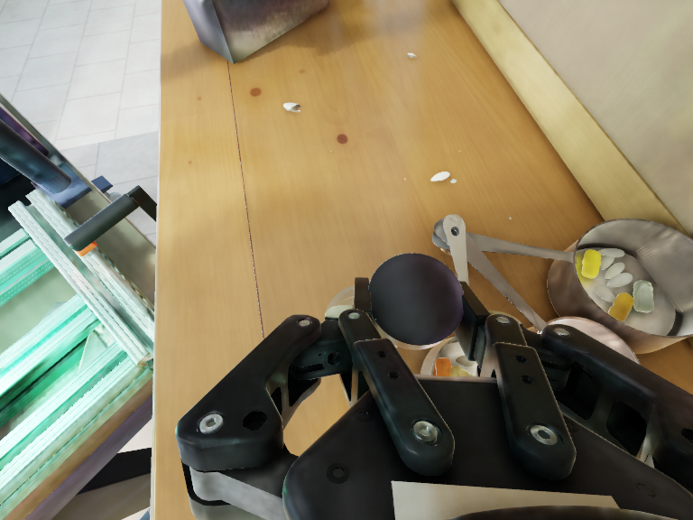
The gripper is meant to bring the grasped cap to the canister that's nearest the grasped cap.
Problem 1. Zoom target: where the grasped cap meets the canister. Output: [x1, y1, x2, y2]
[300, 160, 550, 410]
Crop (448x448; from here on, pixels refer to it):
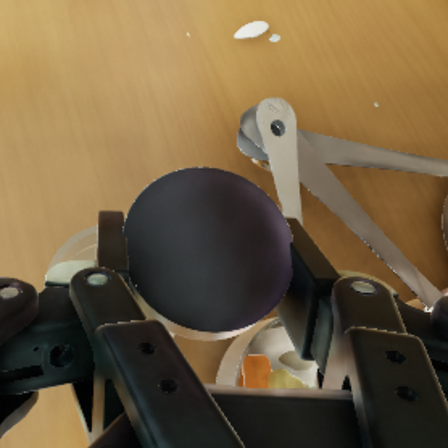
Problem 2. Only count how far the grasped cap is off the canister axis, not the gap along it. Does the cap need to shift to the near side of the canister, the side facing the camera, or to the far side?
near
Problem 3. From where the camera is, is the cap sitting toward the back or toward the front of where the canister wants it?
back
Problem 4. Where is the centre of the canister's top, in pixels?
[112, 287]
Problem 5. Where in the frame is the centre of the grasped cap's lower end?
[199, 257]
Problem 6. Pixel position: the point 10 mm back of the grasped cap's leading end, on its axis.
[206, 246]
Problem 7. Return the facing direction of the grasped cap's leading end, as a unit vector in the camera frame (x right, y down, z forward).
[0.01, 0.42, 0.91]
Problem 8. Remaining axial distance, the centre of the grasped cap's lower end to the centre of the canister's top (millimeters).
7 mm
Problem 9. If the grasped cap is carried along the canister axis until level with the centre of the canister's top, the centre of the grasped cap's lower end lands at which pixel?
[196, 265]
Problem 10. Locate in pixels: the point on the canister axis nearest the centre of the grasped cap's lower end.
[112, 280]
